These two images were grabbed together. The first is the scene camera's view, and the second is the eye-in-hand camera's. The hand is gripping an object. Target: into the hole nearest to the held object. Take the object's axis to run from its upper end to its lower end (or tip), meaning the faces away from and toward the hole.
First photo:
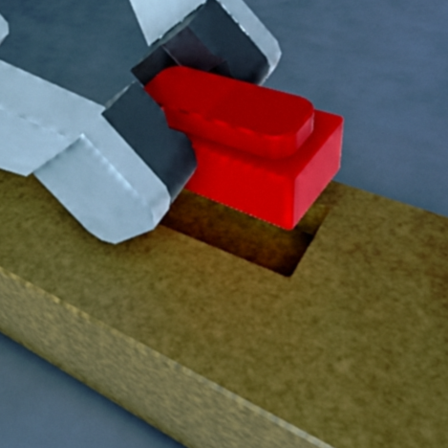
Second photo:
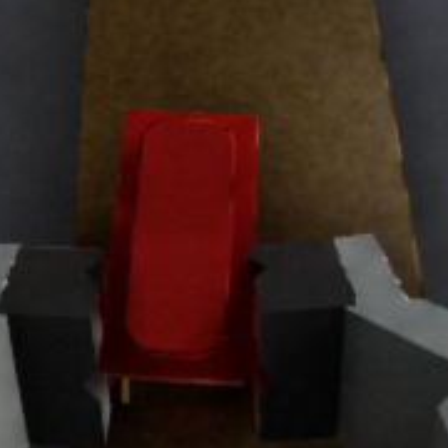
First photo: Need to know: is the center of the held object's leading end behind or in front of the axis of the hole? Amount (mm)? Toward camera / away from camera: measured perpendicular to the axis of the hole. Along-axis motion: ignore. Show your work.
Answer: The first photo: lower end at [225, 165], hole at [219, 207]
The second photo: lower end at [184, 257], hole at [187, 284]
Let g be the gap along the axis, d the offset away from the first photo's camera, and s the offset to the right in the first photo
s ≈ 0.7 mm
In the first photo it looks 7.1 mm out along the axis: 0.68 g + 0.73 d = 7.1
In the second photo it looks 0.2 mm across the axis (right is positive): -0.95 d - 0.31 s = 0.2
Solving: g = 10.9 mm, d = -0.4 mm
=> In front, 0.4 mm

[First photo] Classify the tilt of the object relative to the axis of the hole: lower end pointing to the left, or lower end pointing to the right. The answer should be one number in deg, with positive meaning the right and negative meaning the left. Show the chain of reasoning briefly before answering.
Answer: Lower end at [225, 165]
10 mm back along its center line: [222, 118]
If it were straight, that would be at [227, 119]
The difference has a component of 4.8 px to the left
At about 6.56 px/mm, that's 4.8 / 6.56 = 0.7 mm
Its upper end leans asin(0.7 / 10) = 4° that way, so its lower end points to the right
=> 4

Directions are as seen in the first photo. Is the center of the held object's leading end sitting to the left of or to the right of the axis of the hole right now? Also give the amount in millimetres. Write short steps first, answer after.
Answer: Lower end at [225, 165], hole at [219, 207]
Gap along the axis ≈ 10.9 mm
Pushed straight in, it lands at [224, 209]
Its miss has a component of 4.3 px to the right
Scale that way ≈ 5.72 px/mm
Offset = 4.3 / 5.72 = 0.8 mm
=> Right, 0.8 mm

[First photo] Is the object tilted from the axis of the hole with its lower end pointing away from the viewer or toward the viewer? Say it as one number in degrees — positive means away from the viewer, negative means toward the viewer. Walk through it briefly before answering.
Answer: If it were straight, the object would be seen about 47° from end-on
It's seen about 48° from end-on
Its upper end leans 48 - 47 = 1° away from the viewer, so its lower end points toward the viewer
=> -1

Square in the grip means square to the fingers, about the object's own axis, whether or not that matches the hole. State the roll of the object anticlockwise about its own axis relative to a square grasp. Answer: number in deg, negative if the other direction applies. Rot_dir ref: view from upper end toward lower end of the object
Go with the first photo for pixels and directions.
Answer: -6

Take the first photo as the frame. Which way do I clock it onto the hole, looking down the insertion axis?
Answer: Counterclockwise

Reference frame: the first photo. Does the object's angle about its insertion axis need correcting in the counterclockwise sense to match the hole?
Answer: Yes.
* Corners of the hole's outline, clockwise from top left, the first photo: [164, 150], [331, 208], [289, 278], [117, 206]
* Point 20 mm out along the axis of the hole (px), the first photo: [222, 121]
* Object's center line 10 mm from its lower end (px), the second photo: [182, 240]
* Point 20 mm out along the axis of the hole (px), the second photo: [180, 243]
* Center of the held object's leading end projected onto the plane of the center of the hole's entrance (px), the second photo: [188, 278]

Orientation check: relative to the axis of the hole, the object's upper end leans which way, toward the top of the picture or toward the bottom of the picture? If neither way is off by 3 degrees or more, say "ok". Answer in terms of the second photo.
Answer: Down

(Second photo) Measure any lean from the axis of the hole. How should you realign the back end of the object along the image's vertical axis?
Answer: Tilt it up
